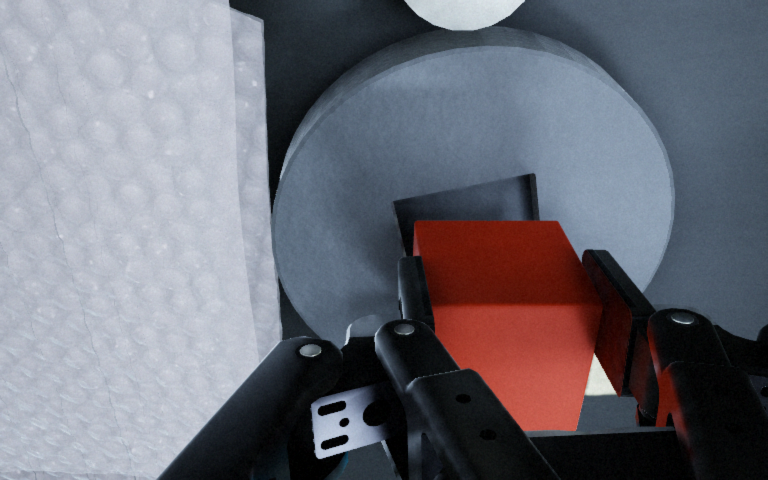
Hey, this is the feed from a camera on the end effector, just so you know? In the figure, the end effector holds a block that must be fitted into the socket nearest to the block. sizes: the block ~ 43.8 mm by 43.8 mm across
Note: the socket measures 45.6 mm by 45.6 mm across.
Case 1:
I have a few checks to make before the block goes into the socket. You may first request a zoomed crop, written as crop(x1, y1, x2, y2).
crop(290, 160, 610, 480)
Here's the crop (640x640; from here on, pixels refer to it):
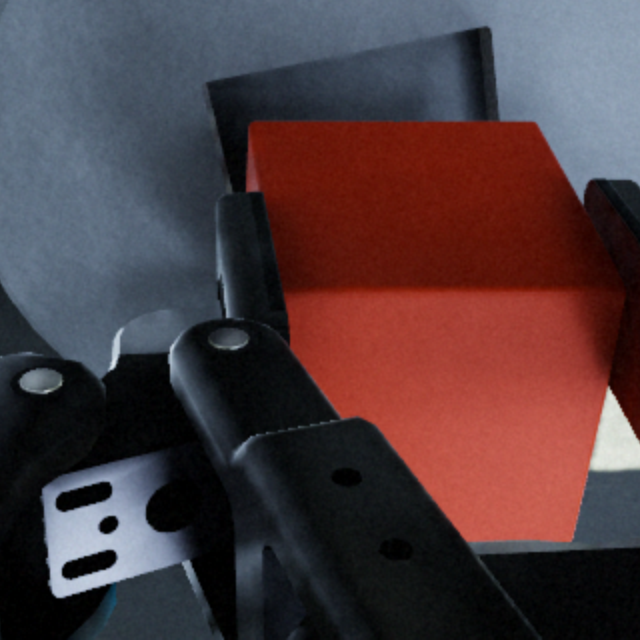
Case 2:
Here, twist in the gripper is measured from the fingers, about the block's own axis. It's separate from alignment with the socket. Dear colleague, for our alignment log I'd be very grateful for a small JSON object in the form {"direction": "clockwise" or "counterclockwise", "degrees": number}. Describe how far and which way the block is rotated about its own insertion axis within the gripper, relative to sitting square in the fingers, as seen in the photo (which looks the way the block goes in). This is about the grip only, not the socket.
{"direction": "clockwise", "degrees": 2}
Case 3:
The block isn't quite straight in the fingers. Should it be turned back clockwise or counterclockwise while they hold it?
It should be turned back counterclockwise, 2 degrees.
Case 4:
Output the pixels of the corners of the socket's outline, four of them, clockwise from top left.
(200, 83), (490, 25), (511, 253), (253, 300)
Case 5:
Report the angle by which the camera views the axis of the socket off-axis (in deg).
36
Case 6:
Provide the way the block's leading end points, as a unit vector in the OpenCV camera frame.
[-0.03, -0.50, 0.86]
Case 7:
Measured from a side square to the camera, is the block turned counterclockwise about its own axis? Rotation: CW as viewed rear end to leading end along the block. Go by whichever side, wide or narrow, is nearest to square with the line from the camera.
no
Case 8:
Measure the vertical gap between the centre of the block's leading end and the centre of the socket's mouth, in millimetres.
12
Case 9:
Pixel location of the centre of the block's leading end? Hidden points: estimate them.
(380, 239)
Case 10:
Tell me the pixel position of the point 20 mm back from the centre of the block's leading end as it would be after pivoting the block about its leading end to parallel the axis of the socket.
(401, 323)
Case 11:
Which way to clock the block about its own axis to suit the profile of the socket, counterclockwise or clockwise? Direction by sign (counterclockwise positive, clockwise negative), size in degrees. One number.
13
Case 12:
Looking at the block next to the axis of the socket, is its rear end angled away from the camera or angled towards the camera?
towards
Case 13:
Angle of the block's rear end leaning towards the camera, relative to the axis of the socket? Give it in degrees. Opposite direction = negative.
4
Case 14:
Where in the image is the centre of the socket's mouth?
(363, 172)
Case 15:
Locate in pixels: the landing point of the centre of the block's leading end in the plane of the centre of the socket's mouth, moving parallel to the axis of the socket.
(369, 196)
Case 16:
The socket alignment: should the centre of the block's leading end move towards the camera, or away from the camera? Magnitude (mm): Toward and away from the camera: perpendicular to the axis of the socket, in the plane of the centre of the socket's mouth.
5 mm towards
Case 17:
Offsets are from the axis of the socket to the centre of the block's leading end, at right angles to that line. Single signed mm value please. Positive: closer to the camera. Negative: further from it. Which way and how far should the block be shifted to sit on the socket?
5
